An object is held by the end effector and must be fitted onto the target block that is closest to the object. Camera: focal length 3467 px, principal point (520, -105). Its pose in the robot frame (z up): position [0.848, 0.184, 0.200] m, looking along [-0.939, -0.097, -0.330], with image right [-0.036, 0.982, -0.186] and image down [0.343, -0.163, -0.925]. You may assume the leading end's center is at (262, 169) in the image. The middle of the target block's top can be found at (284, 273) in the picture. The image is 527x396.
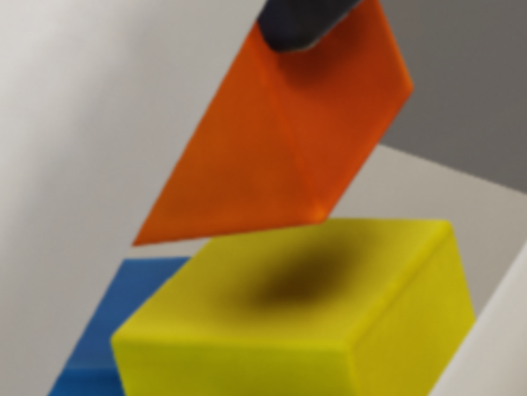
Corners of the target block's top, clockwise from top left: (105, 332), (228, 211), (457, 215), (344, 341)
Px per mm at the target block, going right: 8.8
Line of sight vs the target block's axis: 65°
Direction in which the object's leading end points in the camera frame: [0.31, 0.88, 0.36]
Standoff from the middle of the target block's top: 13.0 mm
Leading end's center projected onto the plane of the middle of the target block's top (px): (286, 272)
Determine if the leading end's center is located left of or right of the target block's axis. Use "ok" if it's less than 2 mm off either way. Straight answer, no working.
ok
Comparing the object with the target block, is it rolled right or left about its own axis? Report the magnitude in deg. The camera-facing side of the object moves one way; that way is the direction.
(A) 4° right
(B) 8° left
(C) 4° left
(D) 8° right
A
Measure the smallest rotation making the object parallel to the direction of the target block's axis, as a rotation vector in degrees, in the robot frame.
[-7, -3, 0]
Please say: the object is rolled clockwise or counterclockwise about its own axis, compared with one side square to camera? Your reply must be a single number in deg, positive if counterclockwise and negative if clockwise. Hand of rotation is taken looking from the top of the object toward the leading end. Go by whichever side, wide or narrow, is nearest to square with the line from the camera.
-32
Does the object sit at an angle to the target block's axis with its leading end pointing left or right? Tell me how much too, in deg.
Right, 7°
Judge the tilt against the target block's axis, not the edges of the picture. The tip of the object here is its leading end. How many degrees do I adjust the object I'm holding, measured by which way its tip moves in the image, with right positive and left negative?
-7°
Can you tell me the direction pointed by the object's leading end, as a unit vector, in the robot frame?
[-0.05, 0.12, -0.99]
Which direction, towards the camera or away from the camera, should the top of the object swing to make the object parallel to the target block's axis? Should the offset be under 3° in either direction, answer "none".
none
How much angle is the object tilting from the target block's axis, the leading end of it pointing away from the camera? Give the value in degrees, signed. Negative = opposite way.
1
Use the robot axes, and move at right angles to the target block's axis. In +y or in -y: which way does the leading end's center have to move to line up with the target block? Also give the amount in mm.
-y, 0.2 mm
